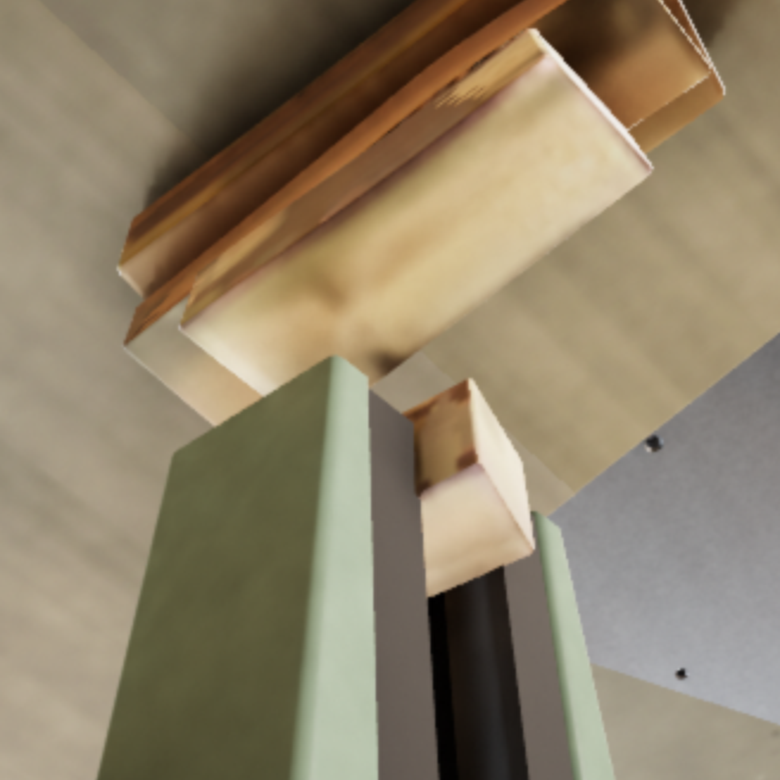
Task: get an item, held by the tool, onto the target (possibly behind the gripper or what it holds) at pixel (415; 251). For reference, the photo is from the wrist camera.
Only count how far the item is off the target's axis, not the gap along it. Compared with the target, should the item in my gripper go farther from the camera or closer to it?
It should go closer to the camera.

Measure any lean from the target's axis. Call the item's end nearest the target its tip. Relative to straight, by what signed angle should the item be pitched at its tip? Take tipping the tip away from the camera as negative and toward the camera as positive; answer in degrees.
-17°
